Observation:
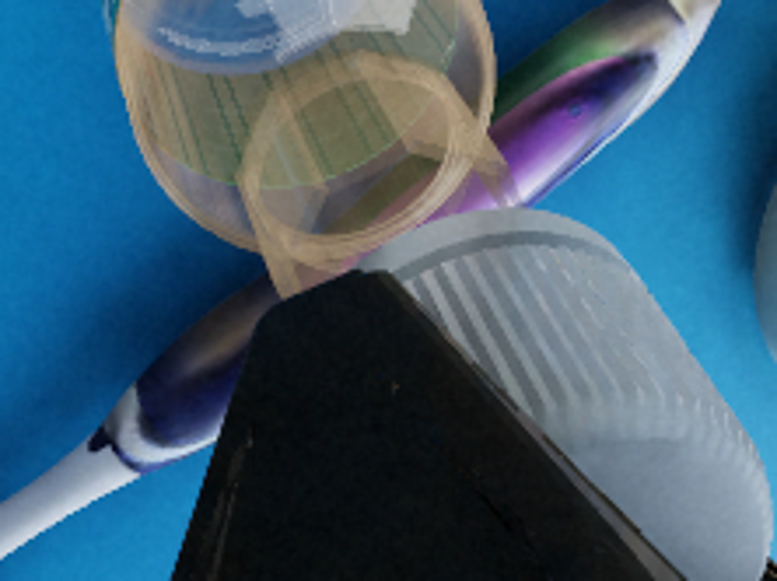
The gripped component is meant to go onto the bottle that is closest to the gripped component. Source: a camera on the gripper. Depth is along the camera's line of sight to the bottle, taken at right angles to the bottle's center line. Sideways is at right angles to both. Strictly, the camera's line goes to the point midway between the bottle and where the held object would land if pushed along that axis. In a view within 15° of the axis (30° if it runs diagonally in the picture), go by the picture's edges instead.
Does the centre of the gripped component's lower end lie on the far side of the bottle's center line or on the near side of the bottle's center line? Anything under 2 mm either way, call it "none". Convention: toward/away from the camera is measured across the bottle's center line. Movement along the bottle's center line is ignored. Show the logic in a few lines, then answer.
Leading end at (465, 372), bottle at (410, 262)
Gap along the axis ≈ 22.4 mm
Pushed straight on, it lands at (391, 229)
Its miss has a component of 38.3 px to the near side
Scale that way ≈ 8.6 px/mm
Offset = 38.3 / 8.6 = 4.5 mm
Answer: Near side

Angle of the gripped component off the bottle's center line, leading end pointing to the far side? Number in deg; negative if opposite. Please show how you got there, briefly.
Leading end at (465, 372)
10 mm back along its center line: (509, 458)
If it were straight, that would be at (507, 452)
The difference has a component of 6.7 px to the far side
At about 9.94 px/mm, that's 6.7 / 9.94 = 0.7 mm
Its tail end leans asin(0.7 / 10) = 4° that way, so its leading end points to the near side
Answer: -4
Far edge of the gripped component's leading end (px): (527, 491)
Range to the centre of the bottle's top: 14.6 cm
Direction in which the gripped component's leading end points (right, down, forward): [-0.31, -0.41, 0.86]
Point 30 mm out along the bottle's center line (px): (518, 469)
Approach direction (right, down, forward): [-0.29, -0.35, 0.89]
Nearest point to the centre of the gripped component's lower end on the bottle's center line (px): (486, 408)
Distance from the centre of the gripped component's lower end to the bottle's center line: 4.5 mm
